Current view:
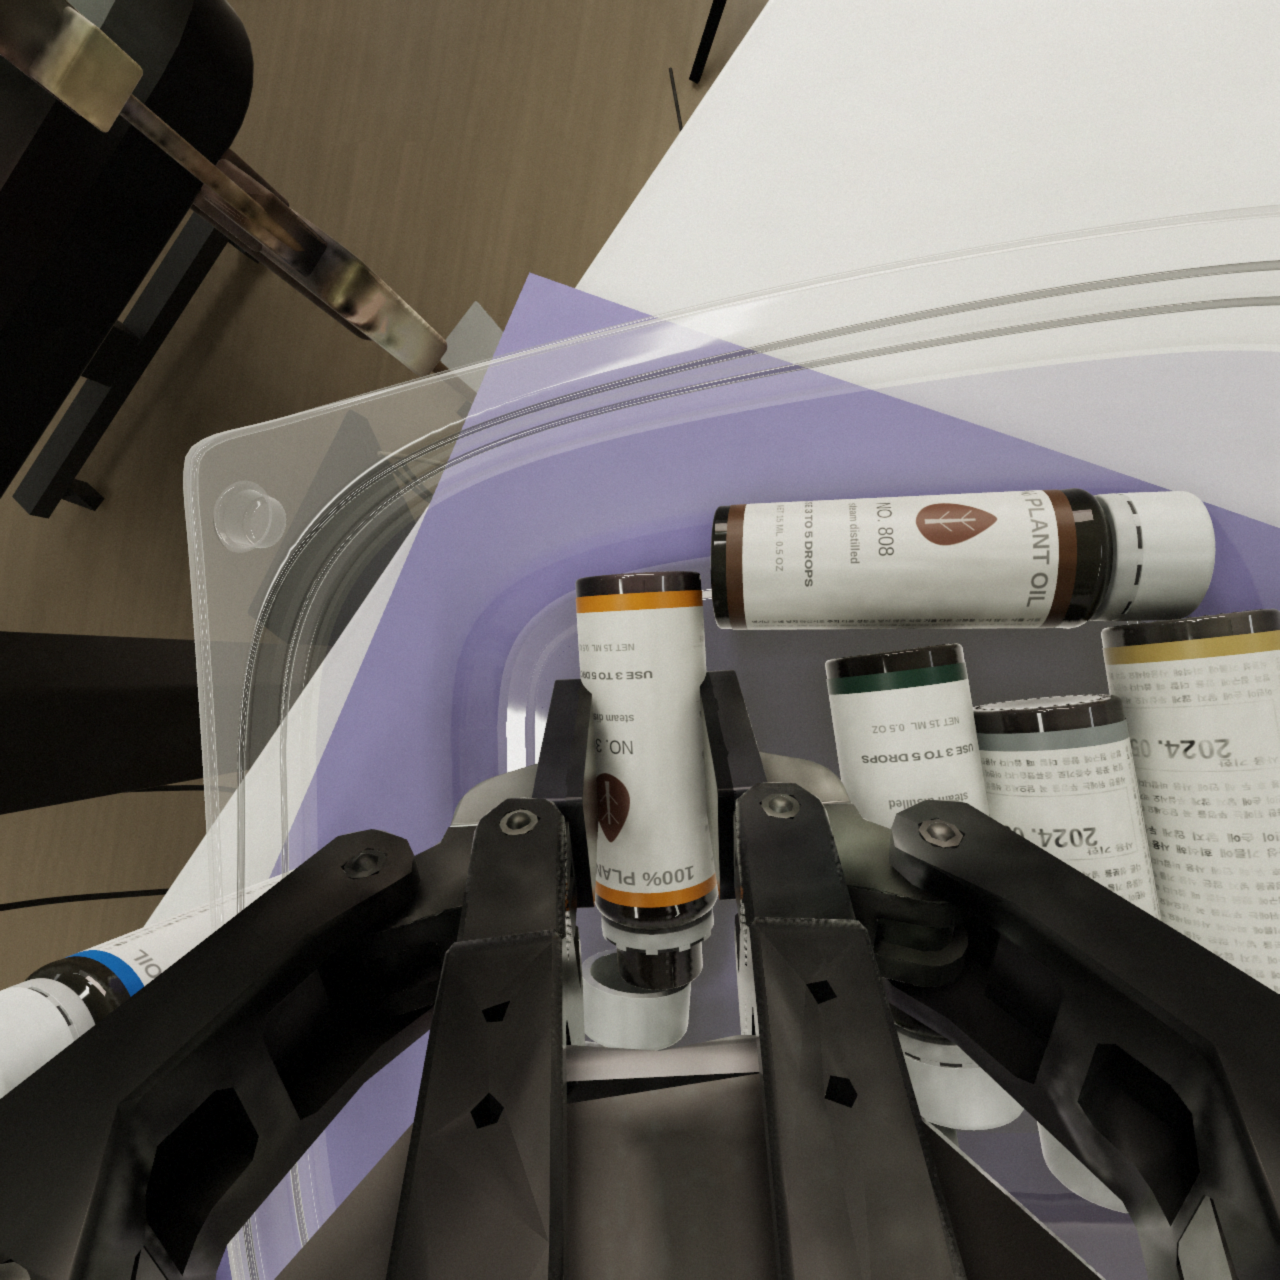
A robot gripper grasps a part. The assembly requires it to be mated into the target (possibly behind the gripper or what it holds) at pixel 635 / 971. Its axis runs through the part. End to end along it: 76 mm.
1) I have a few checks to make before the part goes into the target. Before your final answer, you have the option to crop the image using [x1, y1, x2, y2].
[390, 680, 840, 1130]
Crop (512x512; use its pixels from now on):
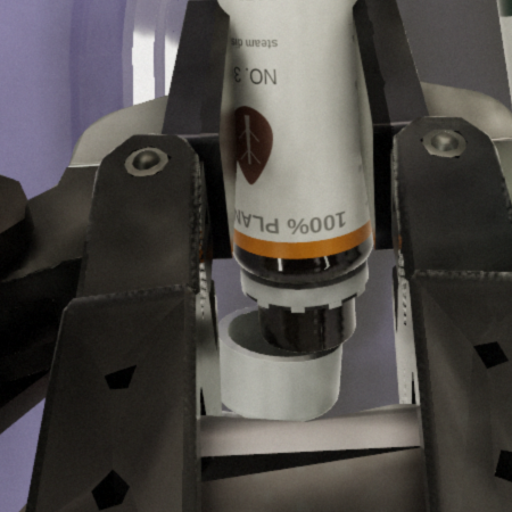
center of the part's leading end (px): (307, 327)
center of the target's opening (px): (279, 331)
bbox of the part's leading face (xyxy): [259, 304, 355, 353]
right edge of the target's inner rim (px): (332, 335)
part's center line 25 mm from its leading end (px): (299, 182)
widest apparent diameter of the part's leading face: 96 px
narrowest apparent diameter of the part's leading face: 50 px
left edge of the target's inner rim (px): (227, 327)
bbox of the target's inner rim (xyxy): [227, 309, 331, 356]
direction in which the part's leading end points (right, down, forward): [0.06, 1.00, 0.05]
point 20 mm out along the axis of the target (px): (287, 213)
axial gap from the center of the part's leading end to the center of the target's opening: 1.3 mm
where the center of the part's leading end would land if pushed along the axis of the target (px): (307, 335)
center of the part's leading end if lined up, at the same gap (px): (280, 323)

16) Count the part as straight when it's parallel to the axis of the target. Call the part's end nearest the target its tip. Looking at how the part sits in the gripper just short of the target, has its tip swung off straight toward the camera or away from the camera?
Its tip has swung 4° away from the camera.

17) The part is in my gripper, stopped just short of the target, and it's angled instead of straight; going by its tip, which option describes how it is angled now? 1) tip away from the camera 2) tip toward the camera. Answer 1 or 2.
1

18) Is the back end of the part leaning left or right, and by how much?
Left, 7°
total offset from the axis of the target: 4.7 mm
